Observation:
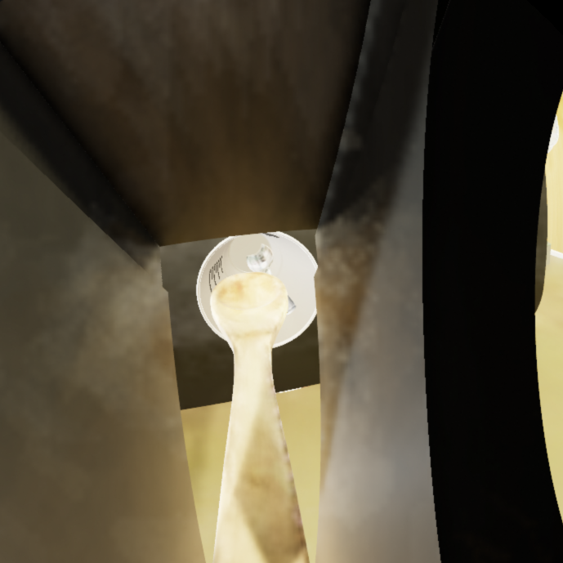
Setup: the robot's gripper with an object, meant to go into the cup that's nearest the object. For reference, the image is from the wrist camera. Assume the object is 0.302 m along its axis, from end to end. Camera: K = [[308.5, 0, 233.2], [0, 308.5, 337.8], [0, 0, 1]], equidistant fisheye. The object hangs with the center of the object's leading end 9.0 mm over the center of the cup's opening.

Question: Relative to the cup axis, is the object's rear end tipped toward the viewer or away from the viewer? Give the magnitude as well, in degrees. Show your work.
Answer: If it were straight, the object would be seen about 14° from end-on
It's seen about 16° from end-on
Its rear end leans 16 - 14 = 2° away from the viewer, so its leading end points toward the viewer
=> away, 2°
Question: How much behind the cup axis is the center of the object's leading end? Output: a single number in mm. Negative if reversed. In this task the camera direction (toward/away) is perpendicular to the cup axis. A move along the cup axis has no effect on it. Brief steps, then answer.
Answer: Leading end at [246, 276], cup at [260, 293]
Gap along the axis ≈ 9.0 mm
Pushed straight in, it lands at [246, 273]
Its miss has a component of 22.1 px toward the viewer
Scale that way ≈ 1.27 px/mm
Offset = 22.1 / 1.27 = 17.4 mm
=> -17.4
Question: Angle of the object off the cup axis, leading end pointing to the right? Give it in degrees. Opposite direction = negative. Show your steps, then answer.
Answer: Leading end at [246, 276]
50 mm back along its center line: [248, 300]
If it were straight, that would be at [249, 297]
The difference has a component of 2.2 px to the left
At about 1.76 px/mm, that's 2.2 / 1.76 = 1.2 mm
Its rear end leans asin(1.2 / 50) = 1° that way, so its leading end points to the right
=> 1
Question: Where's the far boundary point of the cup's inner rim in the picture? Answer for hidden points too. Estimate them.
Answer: [270, 346]
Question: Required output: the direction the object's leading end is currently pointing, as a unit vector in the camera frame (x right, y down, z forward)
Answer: [0.02, -0.46, 0.89]
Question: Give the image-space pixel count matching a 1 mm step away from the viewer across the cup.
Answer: 1.2
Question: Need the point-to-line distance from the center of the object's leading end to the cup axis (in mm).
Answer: 18.9 mm
